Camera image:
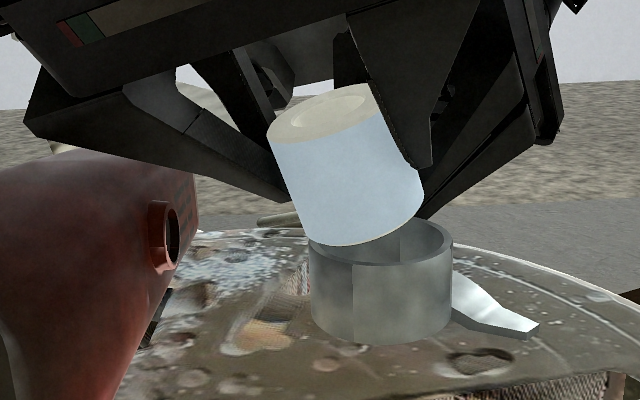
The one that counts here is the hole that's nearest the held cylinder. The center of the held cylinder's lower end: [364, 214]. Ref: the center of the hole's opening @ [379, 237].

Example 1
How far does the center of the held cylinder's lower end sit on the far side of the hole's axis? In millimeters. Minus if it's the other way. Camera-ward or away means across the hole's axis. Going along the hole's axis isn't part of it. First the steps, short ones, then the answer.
Lower end at [364, 214], hole at [379, 237]
Gap along the axis ≈ 6.0 mm
Pushed straight in, it lands at [365, 234]
Its miss has a component of 3.0 px to the far side
Scale that way ≈ 1.3 px/mm
Offset = 3.0 / 1.3 = 2.3 mm
So: +2.3
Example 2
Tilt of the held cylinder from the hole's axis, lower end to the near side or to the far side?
far side
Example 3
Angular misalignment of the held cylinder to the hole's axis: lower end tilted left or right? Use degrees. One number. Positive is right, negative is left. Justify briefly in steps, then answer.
Lower end at [364, 214]
30 mm back along its center line: [330, 116]
If it were straight, that would be at [363, 107]
The difference has a component of 32.4 px left
At about 3.82 px/mm, that's 32.4 / 3.82 = 8.5 mm
Its tail end leans asin(8.5 / 30) = 16° that way, so its lower end points right
So: +16
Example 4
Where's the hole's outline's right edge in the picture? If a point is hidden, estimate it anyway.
[444, 237]
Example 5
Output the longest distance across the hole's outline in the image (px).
127
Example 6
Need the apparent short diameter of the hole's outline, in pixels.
46
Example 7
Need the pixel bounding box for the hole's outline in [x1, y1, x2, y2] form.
[316, 216, 443, 262]
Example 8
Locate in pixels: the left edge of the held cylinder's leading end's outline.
[306, 230]
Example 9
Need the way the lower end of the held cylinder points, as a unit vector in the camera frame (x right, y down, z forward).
[0.33, 0.86, 0.40]
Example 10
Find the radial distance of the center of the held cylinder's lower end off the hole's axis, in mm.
4.7
